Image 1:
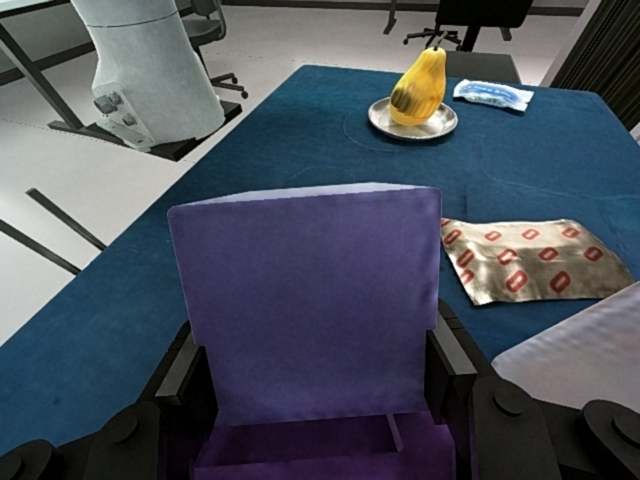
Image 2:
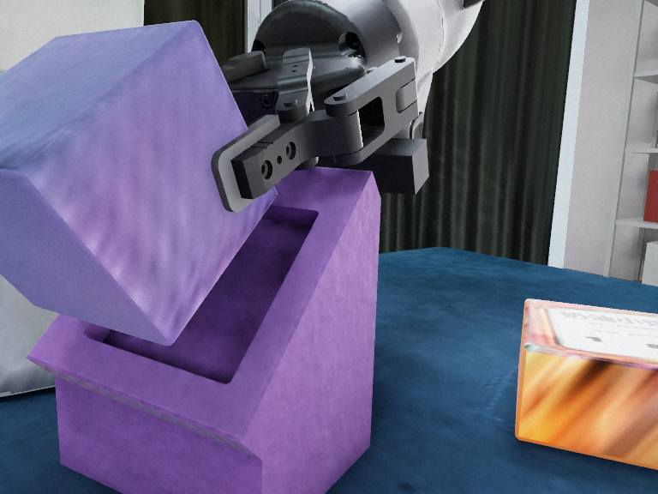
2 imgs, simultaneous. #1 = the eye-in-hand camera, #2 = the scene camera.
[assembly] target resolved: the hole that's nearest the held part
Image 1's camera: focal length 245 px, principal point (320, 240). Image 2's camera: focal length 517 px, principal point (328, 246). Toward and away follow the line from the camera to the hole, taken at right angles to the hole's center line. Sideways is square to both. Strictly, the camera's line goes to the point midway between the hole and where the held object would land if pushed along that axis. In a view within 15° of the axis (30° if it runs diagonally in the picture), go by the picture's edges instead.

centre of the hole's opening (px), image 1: (298, 375)
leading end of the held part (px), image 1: (320, 346)
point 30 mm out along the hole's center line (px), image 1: (290, 314)
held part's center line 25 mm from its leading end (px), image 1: (316, 296)
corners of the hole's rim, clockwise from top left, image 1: (244, 338), (363, 327), (405, 451), (170, 470)
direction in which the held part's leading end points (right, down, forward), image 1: [0.07, 0.97, 0.25]
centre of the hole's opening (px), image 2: (201, 272)
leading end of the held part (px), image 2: (160, 250)
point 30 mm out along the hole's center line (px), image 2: (161, 223)
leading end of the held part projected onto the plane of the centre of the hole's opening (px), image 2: (178, 270)
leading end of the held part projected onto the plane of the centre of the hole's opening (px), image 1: (323, 372)
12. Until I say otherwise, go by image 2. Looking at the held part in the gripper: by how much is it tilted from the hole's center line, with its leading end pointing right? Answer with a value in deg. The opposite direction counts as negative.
-4
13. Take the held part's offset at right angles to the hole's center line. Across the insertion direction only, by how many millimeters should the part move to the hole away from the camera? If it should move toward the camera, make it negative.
-10 mm
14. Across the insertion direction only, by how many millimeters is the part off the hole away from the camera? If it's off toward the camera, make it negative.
+10 mm
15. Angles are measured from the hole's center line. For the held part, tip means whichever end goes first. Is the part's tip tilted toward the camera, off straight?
Yes.
